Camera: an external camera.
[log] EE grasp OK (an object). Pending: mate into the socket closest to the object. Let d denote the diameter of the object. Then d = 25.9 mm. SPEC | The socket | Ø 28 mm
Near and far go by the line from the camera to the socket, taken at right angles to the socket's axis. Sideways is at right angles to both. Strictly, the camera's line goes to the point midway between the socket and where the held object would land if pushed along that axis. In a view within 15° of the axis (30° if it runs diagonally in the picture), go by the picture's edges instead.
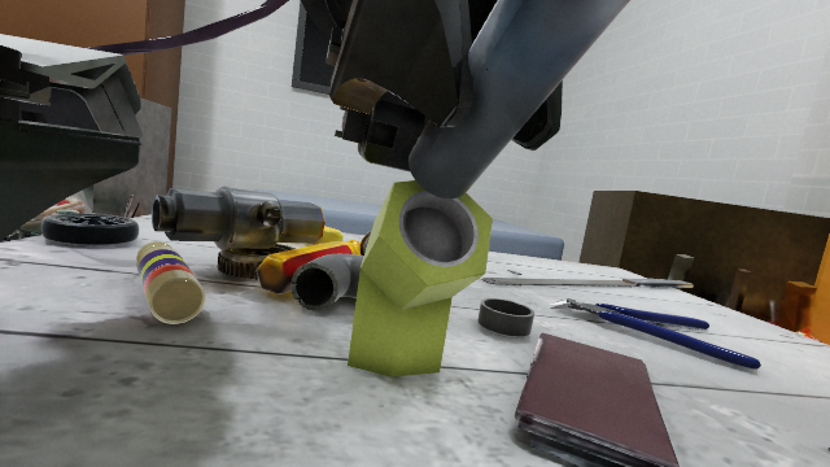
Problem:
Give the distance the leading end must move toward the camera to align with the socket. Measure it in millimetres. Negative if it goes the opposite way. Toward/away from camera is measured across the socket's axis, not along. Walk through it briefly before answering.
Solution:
Leading end at (439, 170), socket at (439, 226)
Gap along the axis ≈ 5.8 mm
Pushed straight in, it lands at (434, 178)
Its miss has a component of 35.5 px away from the camera
Scale that way ≈ 2.12 px/mm
Offset = 35.5 / 2.12 = 16.7 mm
So: 16.7
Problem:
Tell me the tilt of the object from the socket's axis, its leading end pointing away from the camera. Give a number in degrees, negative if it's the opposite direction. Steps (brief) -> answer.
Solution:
Leading end at (439, 170)
50 mm back along its center line: (515, 63)
If it were straight, that would be at (506, 70)
The difference has a component of 11.9 px away from the camera
At about 2.22 px/mm, that's 11.9 / 2.22 = 5.4 mm
Its rear end leans asin(5.4 / 50) = 6° that way, so its leading end points toward the camera
So: -6
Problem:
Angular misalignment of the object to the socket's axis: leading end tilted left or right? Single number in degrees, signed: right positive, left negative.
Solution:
-1
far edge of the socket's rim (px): (456, 202)
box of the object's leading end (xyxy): [408, 143, 470, 199]
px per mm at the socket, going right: 2.7
